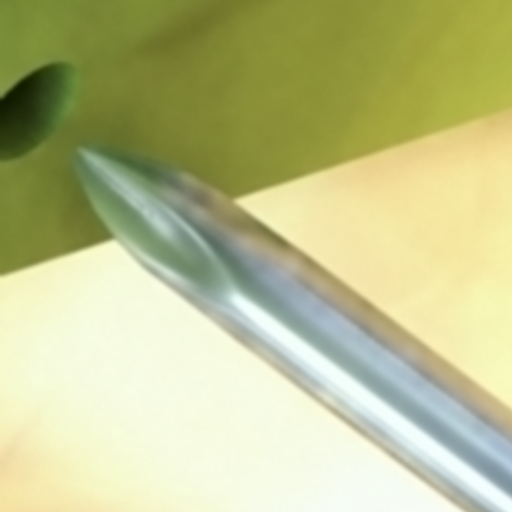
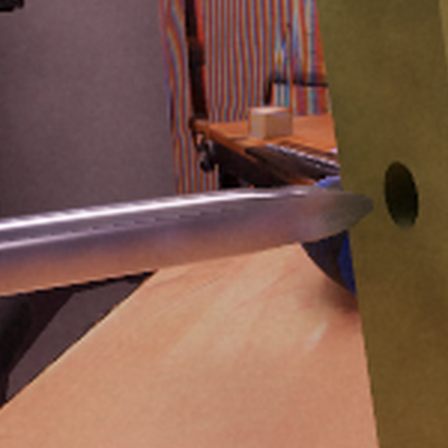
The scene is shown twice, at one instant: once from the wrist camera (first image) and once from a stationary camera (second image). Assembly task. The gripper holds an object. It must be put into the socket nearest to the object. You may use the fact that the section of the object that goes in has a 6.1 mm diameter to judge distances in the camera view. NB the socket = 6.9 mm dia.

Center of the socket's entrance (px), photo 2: [400, 195]
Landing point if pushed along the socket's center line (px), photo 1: [33, 114]
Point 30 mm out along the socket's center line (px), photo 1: [458, 461]

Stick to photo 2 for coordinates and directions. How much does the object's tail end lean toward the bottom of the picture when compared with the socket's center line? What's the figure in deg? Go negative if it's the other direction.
-1.2
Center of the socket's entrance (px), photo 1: [31, 112]
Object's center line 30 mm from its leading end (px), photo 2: [52, 249]

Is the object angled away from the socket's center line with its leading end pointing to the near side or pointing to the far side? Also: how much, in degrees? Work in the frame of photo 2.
Far side, 3.8°
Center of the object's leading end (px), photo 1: [82, 153]

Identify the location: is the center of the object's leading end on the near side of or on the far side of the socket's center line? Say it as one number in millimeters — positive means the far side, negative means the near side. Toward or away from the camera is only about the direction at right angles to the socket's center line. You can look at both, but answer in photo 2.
0
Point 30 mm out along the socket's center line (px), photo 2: [92, 247]
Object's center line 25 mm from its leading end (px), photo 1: [442, 425]
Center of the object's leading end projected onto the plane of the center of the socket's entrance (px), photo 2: [400, 198]
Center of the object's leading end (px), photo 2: [370, 203]
